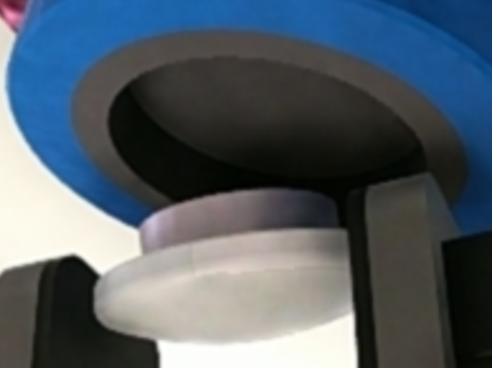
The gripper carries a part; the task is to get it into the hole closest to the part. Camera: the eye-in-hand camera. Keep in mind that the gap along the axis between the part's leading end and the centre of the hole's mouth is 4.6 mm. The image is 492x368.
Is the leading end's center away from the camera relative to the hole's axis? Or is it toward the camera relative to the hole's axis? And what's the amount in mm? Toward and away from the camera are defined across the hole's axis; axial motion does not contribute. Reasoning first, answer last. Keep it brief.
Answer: Leading end at (237, 220), hole at (264, 156)
Gap along the axis ≈ 4.6 mm
Pushed straight in, it lands at (246, 180)
Its miss has a component of 27.6 px away from the camera
Scale that way ≈ 5.23 px/mm
Offset = 27.6 / 5.23 = 5.3 mm
Answer: 5.3 mm away
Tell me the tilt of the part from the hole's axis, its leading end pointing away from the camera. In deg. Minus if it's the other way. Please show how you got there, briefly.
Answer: If it were straight, the part would be seen about 63° from end-on
It's seen about 74° from end-on
Its back end leans 74 - 63 = 11° away from the camera, so its leading end points toward the camera
Answer: -11
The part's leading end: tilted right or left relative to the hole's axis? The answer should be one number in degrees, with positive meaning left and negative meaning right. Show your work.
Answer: Leading end at (237, 220)
10 mm back along its center line: (250, 321)
If it were straight, that would be at (217, 314)
The difference has a component of 33.9 px right
At about 10.62 px/mm, that's 33.9 / 10.62 = 3.2 mm
Its back end leans asin(3.2 / 10) = 19° that way, so its leading end points left
Answer: 19
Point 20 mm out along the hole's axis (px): (224, 351)
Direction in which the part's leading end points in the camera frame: [-0.12, -0.97, 0.20]
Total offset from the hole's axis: 5.4 mm
